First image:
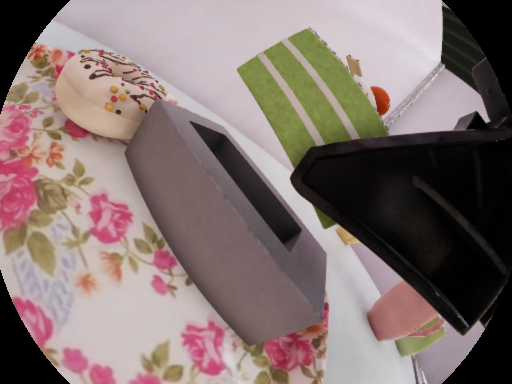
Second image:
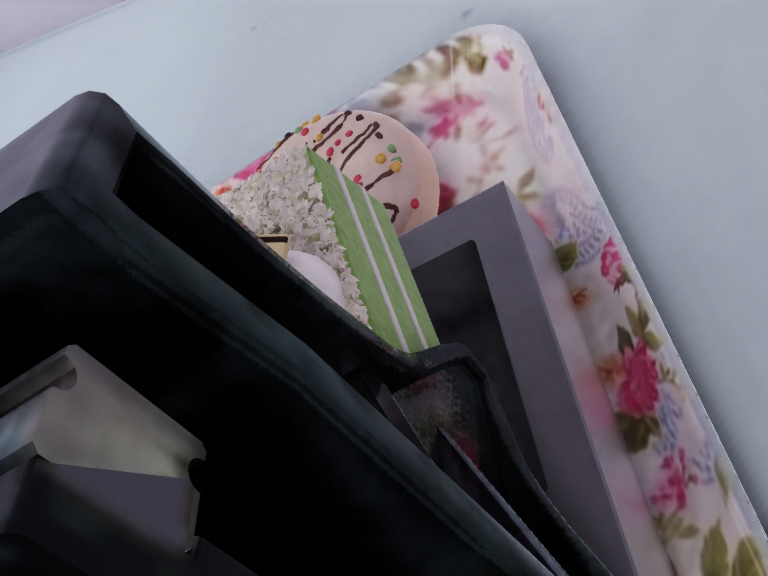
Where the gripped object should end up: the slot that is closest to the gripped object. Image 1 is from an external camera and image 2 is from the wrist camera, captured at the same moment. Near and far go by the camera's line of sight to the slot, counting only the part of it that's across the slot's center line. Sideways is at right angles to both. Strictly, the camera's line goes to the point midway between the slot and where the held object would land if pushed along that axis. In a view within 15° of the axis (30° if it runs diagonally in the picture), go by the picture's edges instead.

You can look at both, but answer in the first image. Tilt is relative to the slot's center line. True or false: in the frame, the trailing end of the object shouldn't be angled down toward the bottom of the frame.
True

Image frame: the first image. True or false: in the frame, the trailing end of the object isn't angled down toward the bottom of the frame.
False

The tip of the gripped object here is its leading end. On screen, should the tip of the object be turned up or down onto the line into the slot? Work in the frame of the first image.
down

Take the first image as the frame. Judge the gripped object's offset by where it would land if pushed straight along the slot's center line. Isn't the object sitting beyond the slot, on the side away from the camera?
No

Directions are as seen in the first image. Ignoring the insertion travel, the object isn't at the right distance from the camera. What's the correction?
Move it farther from the camera.

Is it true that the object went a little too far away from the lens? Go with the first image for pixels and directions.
No
